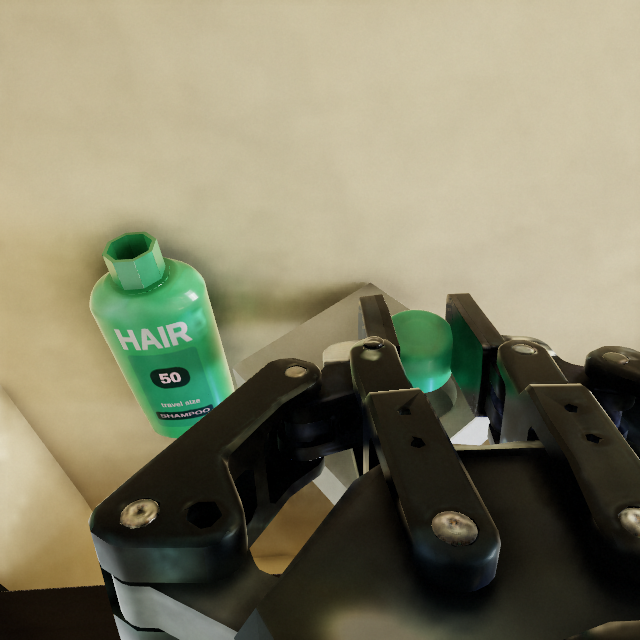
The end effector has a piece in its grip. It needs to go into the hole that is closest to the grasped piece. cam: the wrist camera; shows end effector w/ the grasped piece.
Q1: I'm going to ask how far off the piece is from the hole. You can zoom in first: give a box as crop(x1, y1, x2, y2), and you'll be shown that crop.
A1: crop(370, 320, 530, 480)
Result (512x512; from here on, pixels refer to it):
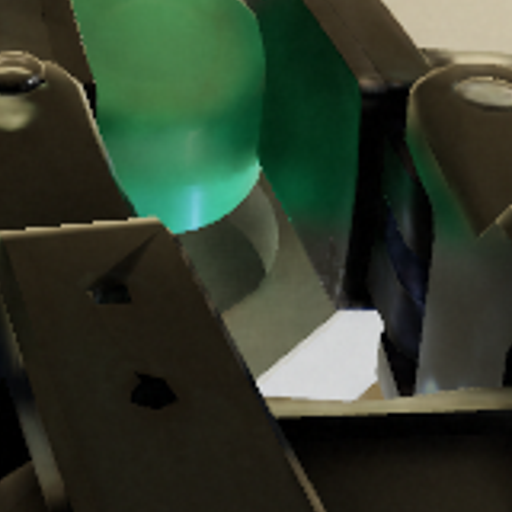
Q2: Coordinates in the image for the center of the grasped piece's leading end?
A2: (142, 147)
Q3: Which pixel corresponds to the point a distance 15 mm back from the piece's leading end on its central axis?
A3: (149, 40)
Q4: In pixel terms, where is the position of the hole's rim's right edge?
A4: (278, 237)
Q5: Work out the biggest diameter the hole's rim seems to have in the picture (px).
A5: 242 px
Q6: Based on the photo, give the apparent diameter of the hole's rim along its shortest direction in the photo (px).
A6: 186 px
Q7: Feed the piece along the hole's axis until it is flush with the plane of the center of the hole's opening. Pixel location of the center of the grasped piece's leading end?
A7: (139, 190)
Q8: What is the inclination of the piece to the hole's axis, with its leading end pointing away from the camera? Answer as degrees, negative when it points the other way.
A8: -0.9
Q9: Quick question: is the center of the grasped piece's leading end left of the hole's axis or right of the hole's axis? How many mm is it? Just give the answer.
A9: Left, 1.9 mm
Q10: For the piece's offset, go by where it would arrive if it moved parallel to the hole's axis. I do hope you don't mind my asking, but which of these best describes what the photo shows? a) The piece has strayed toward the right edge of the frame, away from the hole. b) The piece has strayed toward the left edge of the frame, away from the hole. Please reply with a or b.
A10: b
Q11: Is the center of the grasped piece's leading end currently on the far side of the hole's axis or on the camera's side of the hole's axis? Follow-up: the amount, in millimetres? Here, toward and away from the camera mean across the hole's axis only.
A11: Far side, 4.3 mm
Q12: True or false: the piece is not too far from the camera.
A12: False
